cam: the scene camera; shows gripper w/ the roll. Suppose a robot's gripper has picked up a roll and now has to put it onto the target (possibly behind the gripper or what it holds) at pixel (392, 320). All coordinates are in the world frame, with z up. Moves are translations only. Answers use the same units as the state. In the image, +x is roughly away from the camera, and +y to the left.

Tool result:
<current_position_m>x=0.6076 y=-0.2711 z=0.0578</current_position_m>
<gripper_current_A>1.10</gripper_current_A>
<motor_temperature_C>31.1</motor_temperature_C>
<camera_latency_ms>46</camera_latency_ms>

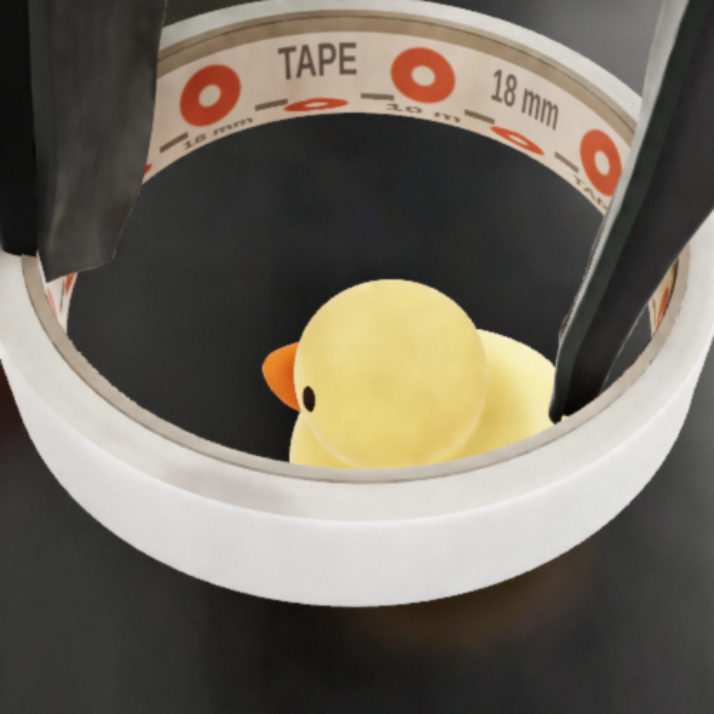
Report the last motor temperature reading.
31.1 C
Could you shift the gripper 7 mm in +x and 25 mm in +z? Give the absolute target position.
x=0.6146 y=-0.2711 z=0.0828
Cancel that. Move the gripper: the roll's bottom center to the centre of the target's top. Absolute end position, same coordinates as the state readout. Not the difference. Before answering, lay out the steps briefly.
Now at x=0.6076 y=-0.2711 z=0.0578
Move by x=0.0012 y=-0.0033 z=-0.0062
x: 0.6076 + 0.0012 = 0.6088
y: -0.2711 - 0.0033 = -0.2744
z: 0.0578 - 0.0062 = 0.0516
Answer: x=0.6088 y=-0.2744 z=0.0516
